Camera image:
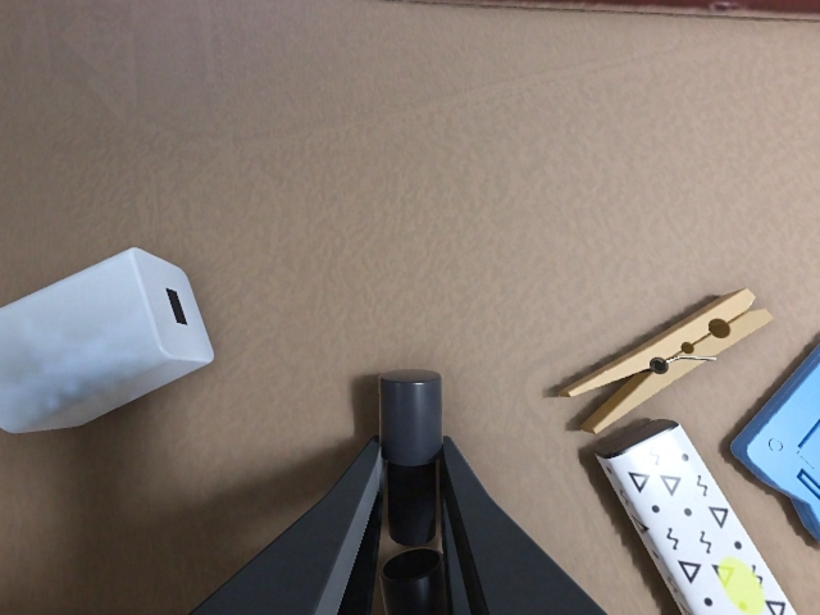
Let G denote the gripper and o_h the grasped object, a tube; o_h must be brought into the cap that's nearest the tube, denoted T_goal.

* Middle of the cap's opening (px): [411, 563]
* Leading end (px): [412, 529]
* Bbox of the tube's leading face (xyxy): [388, 514, 436, 546]
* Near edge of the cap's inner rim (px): [413, 578]
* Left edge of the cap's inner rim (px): [382, 570]
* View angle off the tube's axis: 56.3°
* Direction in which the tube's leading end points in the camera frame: [0.01, 1.00, 0.02]
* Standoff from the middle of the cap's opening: 0.0069 m
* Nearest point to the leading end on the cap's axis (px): [406, 534]
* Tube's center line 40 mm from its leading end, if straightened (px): [386, 386]
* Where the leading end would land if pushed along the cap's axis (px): [417, 556]
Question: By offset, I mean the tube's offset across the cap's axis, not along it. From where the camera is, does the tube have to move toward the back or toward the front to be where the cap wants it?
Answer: front
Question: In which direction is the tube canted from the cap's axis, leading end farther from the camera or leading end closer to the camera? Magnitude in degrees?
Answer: Farther, 15.3°
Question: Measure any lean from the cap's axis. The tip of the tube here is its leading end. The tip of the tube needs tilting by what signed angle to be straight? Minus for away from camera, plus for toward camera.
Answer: +15.3°
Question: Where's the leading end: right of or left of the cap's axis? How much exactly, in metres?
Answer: Right, 0.0019 m
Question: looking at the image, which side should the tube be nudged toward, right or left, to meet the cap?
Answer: left
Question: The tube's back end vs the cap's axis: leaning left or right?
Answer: Right
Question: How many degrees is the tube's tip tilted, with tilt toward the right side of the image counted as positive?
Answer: -9.4°
